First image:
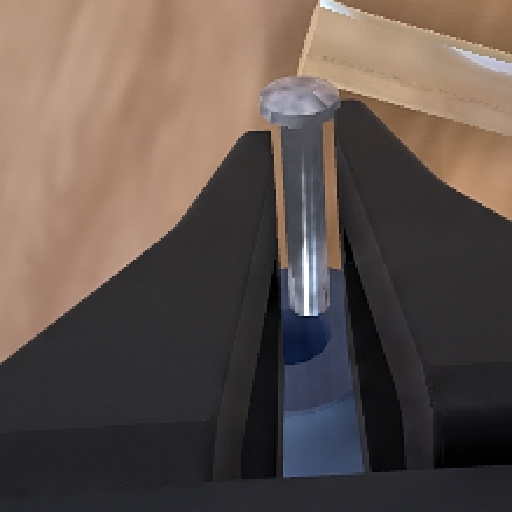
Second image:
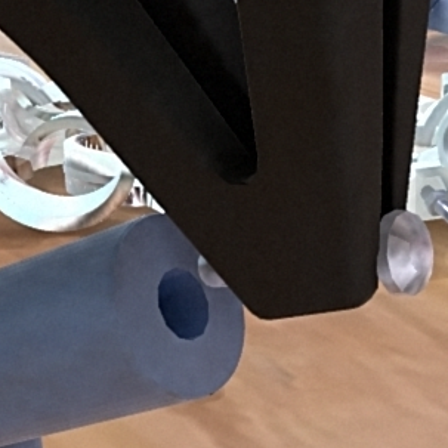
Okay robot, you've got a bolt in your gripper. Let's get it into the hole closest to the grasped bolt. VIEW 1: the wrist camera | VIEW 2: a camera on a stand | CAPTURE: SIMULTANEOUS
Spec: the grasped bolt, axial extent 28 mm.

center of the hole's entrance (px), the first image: [293, 335]
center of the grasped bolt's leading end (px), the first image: [309, 303]
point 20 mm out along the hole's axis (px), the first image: [262, 210]
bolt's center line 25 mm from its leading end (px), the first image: [300, 108]
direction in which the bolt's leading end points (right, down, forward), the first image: [0.04, 0.89, 0.45]
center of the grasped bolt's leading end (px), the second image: [212, 266]
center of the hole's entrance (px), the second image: [183, 304]
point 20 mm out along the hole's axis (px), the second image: [319, 263]
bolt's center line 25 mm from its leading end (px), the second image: [397, 255]
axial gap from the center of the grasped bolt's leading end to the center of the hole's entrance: 9 mm
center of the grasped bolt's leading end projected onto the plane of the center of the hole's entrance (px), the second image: [156, 284]
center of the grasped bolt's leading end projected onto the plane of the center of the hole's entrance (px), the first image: [321, 354]

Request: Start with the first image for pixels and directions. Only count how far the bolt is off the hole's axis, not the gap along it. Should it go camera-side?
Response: No.

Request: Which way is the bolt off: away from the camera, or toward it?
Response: toward

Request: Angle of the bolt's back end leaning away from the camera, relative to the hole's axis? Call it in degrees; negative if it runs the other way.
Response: 8

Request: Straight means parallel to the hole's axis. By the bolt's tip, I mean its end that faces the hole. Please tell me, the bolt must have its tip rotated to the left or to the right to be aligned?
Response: To the right.

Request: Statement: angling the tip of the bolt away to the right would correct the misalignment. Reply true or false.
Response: true
